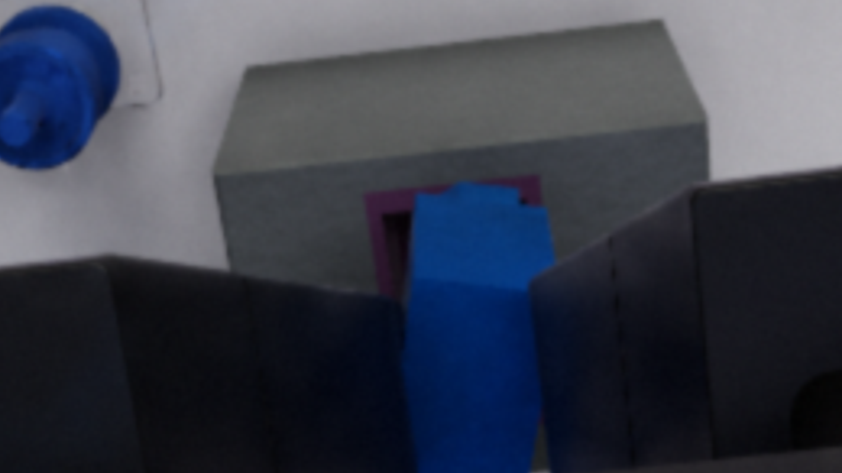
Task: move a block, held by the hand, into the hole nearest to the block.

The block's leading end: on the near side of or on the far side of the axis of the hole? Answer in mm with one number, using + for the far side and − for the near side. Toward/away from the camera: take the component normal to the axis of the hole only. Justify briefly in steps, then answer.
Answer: Leading end at [466, 261], hole at [466, 311]
Gap along the axis ≈ 2.9 mm
Pushed straight in, it lands at [465, 249]
Its miss has a component of 62.2 px to the near side
Scale that way ≈ 9.04 px/mm
Offset = 62.2 / 9.04 = 6.9 mm
Answer: -6.9

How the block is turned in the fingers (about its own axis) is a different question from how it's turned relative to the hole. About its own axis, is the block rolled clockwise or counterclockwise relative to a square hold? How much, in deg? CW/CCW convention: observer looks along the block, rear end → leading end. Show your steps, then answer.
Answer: Across its leading end, its midline runs from [425, 256] to [506, 266]
Square in the fingers, that would run from [425, 266] to [506, 256]
So it's rolled about 15° clockwise
Answer: 15° clockwise

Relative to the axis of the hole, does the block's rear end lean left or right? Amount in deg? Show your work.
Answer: Leading end at [466, 261]
20 mm back along its center line: [469, 361]
If it were straight, that would be at [471, 358]
The difference has a component of 1.6 px left
At about 11.59 px/mm, that's 1.6 / 11.59 = 0.1 mm
Its rear end leans asin(0.1 / 20) = 0° that way
Answer: 0°

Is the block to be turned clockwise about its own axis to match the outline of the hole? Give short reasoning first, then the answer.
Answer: Across its leading end, its midline runs from [425, 256] to [506, 266]
Matched to the hole, that would run from [425, 265] to [506, 257]
So it's rolled about 14° clockwise
Answer: no

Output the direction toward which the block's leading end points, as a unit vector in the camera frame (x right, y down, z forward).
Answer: [0.03, -0.41, 0.91]
